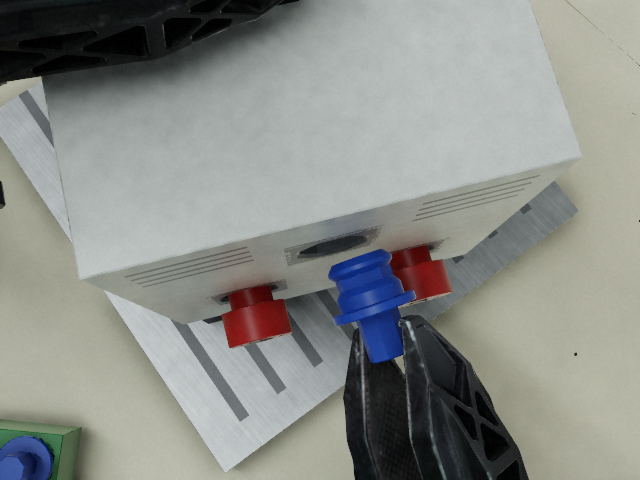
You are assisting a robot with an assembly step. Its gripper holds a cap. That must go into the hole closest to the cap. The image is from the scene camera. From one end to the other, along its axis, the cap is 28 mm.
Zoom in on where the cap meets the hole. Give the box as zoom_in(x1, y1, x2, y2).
zoom_in(200, 160, 430, 390)
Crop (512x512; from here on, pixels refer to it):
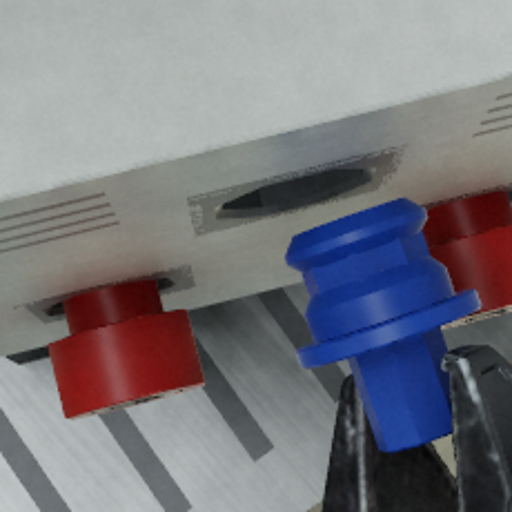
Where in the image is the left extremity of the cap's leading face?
[282, 240]
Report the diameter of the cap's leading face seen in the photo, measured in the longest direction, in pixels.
141 px
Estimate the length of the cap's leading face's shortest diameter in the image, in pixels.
4 px
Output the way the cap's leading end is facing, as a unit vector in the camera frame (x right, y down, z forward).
[-0.33, -0.94, 0.07]
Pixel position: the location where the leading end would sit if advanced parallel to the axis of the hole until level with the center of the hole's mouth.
[336, 169]
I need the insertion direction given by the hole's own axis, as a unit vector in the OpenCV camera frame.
[-0.25, -0.95, 0.19]
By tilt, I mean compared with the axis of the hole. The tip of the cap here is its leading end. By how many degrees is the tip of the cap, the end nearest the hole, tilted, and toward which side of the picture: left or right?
5° to the left
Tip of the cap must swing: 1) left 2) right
2
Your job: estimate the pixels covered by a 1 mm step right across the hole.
7.9
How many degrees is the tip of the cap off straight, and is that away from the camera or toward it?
7°, toward the camera
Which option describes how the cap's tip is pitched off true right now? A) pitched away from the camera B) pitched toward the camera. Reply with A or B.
B
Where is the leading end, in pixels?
[348, 217]
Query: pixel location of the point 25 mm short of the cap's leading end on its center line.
[418, 413]
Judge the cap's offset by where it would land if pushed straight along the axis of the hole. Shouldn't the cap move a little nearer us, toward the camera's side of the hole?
No
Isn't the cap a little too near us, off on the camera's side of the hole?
Yes
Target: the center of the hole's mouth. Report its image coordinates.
[293, 192]
